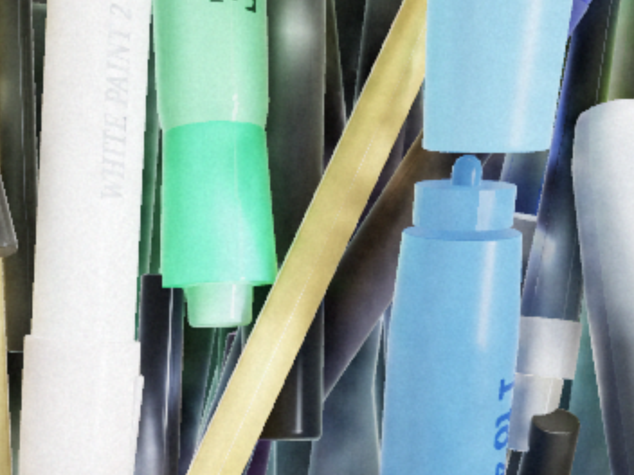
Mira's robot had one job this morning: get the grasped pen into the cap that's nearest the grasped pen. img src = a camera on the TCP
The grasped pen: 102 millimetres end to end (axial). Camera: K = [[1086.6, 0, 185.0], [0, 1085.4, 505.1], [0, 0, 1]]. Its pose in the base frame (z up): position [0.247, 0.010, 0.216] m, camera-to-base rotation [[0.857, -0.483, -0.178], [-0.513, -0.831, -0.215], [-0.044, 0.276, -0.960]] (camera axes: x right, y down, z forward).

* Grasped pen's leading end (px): (468, 154)
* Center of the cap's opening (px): (485, 148)
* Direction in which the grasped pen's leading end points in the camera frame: [-0.01, -0.92, -0.38]
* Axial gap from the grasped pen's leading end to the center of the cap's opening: 0.8 mm
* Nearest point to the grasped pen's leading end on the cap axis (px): (484, 154)
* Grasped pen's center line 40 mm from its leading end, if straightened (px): (445, 447)
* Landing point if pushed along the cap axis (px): (468, 148)
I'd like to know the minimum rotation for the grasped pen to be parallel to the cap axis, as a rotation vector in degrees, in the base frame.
[-1, 0, 0]
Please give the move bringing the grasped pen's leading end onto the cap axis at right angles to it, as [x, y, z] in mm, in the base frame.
[1.9, -1.1, -0.1]
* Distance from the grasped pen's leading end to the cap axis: 2.2 mm
